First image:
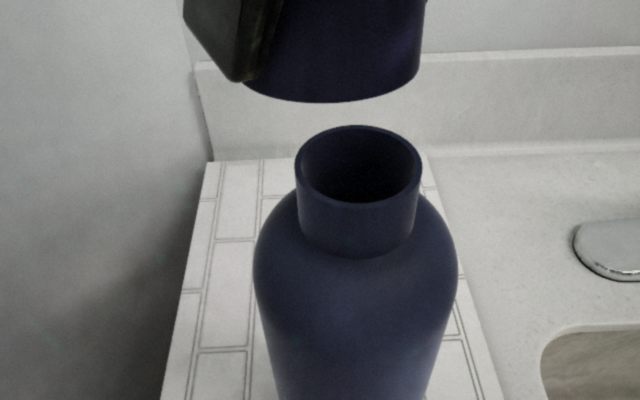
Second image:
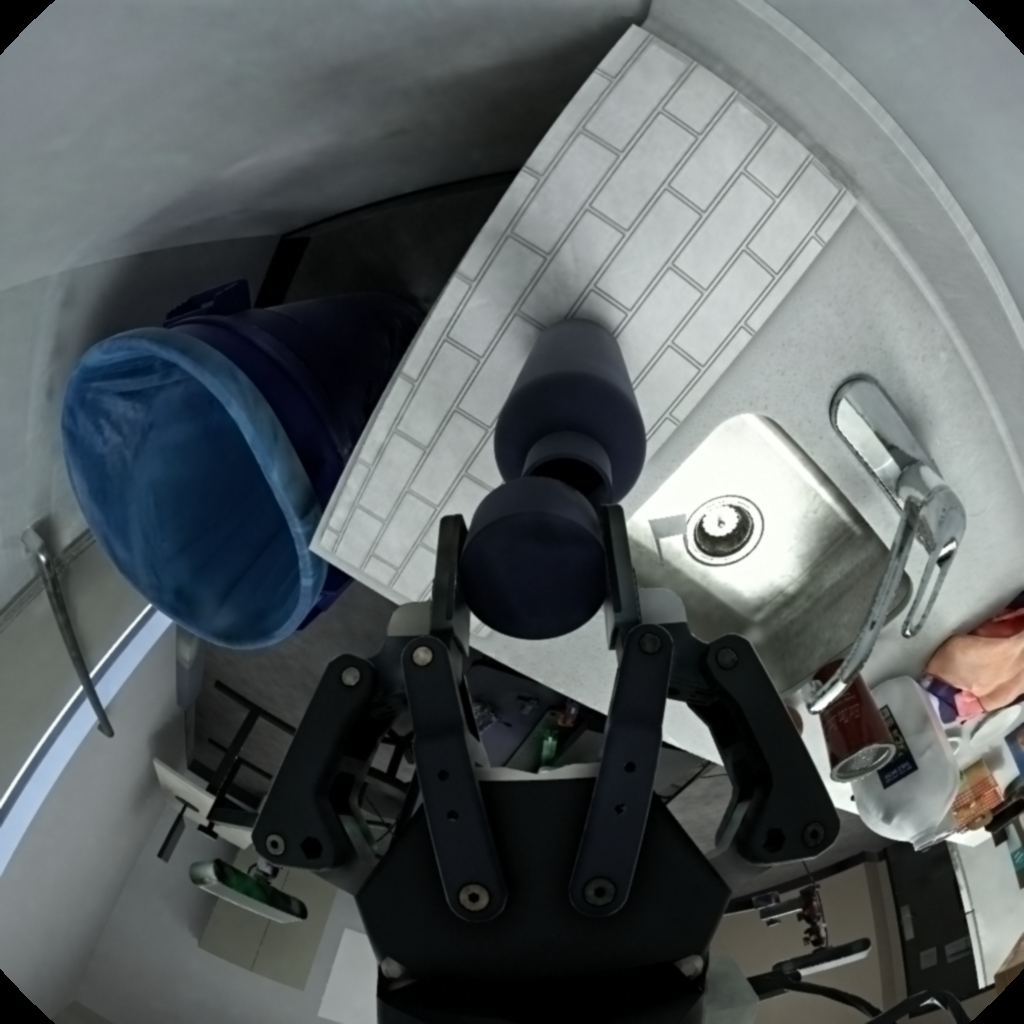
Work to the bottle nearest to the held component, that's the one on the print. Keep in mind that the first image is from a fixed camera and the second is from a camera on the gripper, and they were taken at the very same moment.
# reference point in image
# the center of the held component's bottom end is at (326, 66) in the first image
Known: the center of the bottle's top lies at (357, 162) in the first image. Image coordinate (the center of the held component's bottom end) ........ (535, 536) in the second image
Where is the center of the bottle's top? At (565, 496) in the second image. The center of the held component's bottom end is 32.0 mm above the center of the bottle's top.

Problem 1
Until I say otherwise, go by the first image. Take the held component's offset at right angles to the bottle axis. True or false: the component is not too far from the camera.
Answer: True

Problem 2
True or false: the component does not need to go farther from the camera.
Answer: False

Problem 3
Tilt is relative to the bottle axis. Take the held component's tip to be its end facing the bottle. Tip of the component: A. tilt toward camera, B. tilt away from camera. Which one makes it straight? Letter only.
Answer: B

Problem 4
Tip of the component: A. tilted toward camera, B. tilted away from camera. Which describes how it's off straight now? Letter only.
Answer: A

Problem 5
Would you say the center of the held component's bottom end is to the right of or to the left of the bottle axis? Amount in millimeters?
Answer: Left, 8.2 mm

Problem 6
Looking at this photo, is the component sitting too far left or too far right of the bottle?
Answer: It's sitting too far left.

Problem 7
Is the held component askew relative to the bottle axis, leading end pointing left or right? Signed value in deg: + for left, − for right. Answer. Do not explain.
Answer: -0.3
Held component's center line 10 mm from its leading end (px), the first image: (325, 22)
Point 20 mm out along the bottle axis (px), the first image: (359, 103)
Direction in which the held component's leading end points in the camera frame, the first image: [0.03, 0.81, 0.59]
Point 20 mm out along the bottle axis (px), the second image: (562, 524)
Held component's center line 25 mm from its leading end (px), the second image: (534, 578)
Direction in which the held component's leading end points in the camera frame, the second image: [0.06, -0.42, 0.91]
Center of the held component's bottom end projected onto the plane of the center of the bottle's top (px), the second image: (543, 488)
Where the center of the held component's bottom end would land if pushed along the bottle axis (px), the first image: (329, 169)
